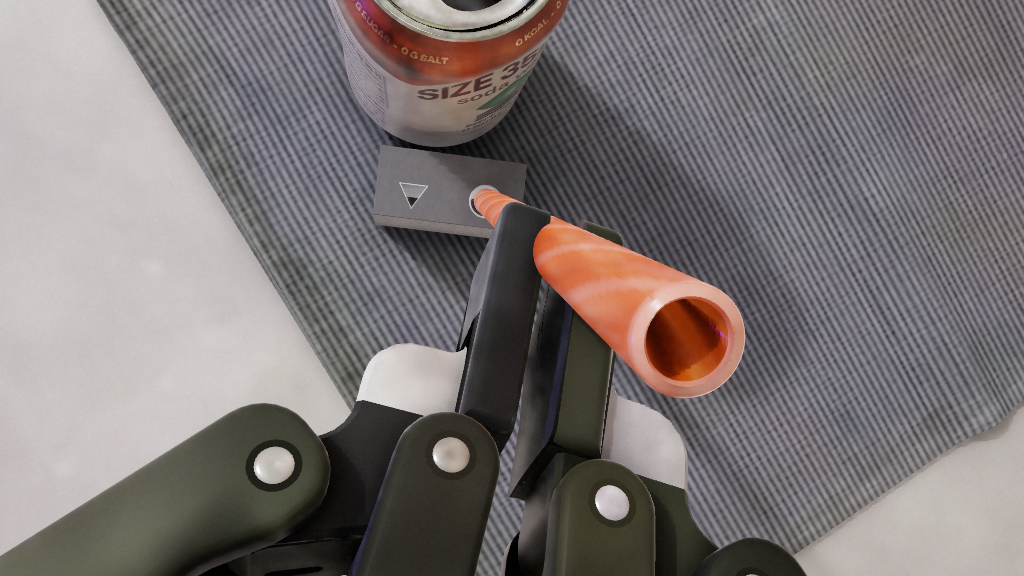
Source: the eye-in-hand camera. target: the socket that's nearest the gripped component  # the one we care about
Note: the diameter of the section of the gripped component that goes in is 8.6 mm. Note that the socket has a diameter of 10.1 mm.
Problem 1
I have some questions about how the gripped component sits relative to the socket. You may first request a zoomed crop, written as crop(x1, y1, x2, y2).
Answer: crop(430, 160, 530, 260)
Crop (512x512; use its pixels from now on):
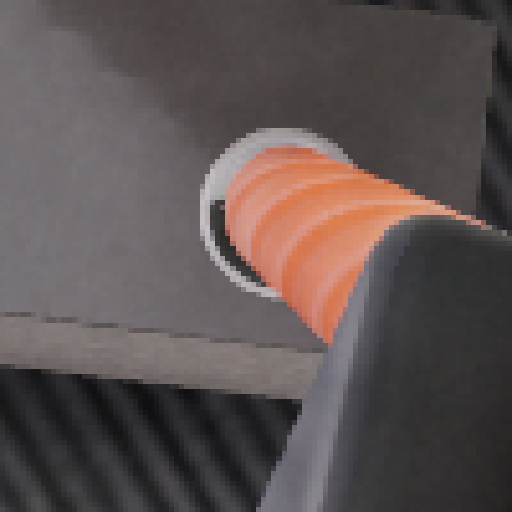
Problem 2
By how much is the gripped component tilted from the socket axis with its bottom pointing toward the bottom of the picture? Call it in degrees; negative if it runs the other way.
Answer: -9
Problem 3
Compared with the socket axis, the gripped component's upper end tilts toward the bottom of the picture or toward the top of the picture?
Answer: down
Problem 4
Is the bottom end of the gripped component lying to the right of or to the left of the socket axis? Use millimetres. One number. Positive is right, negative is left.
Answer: 0.1
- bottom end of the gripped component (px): [290, 211]
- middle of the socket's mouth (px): [284, 213]
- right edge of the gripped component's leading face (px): [355, 212]
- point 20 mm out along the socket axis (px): [319, 176]
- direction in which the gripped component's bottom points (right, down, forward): [-0.09, -0.14, 0.99]
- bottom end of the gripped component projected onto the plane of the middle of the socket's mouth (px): [286, 215]
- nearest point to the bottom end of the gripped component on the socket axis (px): [288, 209]
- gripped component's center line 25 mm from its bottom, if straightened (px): [334, 164]
